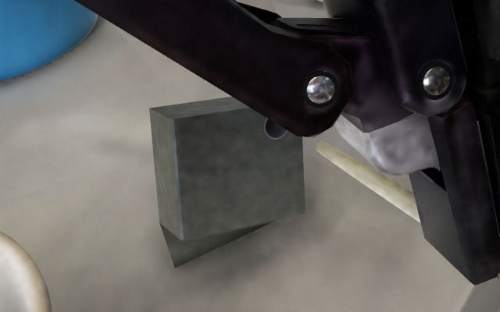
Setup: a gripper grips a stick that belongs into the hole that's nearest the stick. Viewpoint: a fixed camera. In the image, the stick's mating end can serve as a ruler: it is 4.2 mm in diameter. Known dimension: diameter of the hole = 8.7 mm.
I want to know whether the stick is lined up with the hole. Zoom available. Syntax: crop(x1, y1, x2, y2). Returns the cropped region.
crop(200, 40, 360, 200)
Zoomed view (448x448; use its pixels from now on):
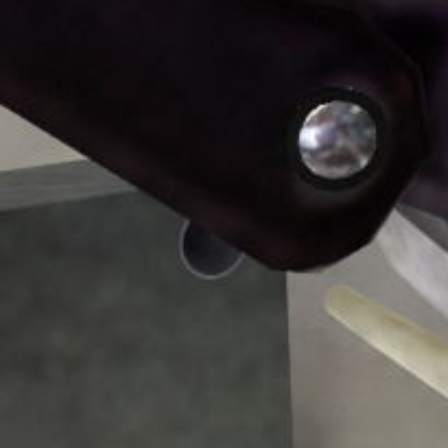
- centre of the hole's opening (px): (213, 241)
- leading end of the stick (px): (336, 299)
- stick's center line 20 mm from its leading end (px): (395, 336)
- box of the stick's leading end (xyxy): [321, 284, 351, 314]
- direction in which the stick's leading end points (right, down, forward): [-0.22, -0.21, 0.95]
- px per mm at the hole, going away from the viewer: 7.0
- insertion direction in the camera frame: [-0.43, -0.21, 0.88]
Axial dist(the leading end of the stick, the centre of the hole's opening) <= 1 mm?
no
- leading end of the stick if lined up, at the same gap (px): (332, 286)
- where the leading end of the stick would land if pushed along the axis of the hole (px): (218, 252)
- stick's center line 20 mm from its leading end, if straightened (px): (432, 336)
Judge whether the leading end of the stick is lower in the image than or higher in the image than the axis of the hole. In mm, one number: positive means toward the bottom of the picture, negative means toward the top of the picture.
1.2
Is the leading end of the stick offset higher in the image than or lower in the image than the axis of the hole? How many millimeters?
1.2 mm lower
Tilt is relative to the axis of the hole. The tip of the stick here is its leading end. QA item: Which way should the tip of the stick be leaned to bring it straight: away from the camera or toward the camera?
The tip should be leaned 12° toward the camera.
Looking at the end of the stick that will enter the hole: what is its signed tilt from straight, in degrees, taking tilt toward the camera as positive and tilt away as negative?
-12°
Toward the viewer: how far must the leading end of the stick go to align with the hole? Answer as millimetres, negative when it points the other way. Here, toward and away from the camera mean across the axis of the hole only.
1.2
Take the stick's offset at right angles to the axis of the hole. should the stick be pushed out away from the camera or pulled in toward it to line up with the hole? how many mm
pulled in toward the camera, 1.2 mm
